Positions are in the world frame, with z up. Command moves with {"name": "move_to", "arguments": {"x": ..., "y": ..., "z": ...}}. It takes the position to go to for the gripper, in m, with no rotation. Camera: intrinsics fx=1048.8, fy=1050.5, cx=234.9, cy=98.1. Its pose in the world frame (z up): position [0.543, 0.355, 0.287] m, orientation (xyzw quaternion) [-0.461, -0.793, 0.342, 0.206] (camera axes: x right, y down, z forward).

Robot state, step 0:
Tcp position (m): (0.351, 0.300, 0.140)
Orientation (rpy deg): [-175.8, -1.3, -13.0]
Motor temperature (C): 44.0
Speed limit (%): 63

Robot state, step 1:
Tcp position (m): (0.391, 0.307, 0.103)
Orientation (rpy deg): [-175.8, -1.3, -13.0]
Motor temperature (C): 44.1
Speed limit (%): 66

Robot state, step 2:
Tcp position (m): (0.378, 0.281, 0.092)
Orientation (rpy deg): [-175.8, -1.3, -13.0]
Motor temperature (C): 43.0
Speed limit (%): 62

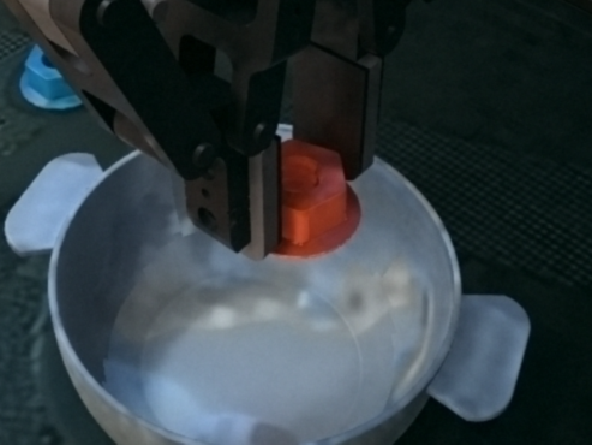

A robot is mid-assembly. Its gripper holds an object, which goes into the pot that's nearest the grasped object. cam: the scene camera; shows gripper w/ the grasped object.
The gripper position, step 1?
(0.391, 0.307, 0.103)
